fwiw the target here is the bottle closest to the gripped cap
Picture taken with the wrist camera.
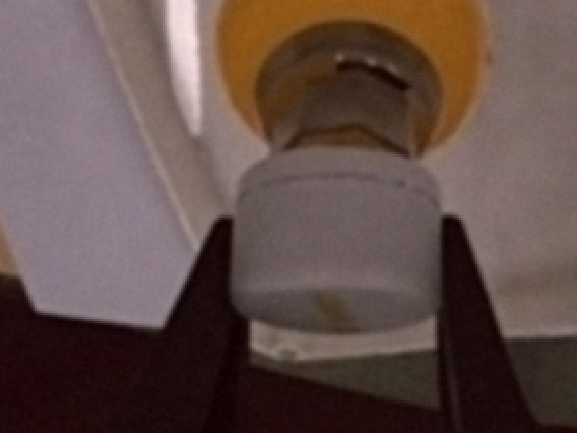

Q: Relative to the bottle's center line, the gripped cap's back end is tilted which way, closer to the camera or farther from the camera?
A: farther

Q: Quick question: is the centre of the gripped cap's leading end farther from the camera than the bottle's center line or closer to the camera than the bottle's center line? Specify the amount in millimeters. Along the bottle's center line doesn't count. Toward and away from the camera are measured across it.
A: 5.7 mm closer

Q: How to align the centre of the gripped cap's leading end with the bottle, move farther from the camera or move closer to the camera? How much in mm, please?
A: 5.7 mm farther

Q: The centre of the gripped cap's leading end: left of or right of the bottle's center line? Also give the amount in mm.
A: 0.6 mm left

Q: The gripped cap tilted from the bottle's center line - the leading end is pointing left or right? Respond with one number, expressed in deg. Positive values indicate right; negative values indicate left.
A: -2.4

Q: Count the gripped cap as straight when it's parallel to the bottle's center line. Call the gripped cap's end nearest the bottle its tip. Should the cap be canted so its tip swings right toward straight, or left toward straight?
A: Right

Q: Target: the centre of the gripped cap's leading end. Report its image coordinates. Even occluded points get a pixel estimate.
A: [338, 193]

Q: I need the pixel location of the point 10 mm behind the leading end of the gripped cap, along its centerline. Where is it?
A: [337, 254]

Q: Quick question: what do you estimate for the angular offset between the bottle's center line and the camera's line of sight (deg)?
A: 41.3

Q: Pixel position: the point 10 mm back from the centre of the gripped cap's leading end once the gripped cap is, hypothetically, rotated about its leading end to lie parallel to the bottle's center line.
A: [335, 239]

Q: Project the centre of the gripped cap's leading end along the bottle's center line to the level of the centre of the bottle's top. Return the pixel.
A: [341, 157]
